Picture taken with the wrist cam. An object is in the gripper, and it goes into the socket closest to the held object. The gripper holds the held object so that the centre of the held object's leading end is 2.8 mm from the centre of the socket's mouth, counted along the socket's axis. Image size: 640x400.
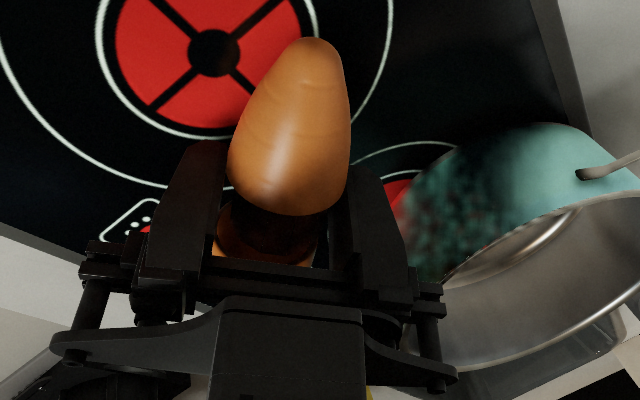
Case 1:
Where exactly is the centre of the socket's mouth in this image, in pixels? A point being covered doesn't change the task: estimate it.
(265,228)
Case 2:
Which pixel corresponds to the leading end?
(275,220)
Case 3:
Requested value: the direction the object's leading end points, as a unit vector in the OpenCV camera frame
[-0.23, 0.70, 0.67]
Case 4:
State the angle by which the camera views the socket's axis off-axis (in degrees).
43°
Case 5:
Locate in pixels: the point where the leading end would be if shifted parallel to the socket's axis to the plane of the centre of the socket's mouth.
(274,225)
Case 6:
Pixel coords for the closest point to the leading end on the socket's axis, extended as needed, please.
(266,223)
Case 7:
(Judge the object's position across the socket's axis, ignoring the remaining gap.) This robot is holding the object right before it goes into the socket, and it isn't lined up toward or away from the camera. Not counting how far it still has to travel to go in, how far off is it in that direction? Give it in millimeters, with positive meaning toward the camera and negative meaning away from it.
-2 mm
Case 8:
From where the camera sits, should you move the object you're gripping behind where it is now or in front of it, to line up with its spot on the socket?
In front
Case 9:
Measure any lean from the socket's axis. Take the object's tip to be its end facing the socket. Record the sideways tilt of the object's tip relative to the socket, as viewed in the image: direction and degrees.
Left, 5°
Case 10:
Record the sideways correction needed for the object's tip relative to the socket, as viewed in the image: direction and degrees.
Right, 5°
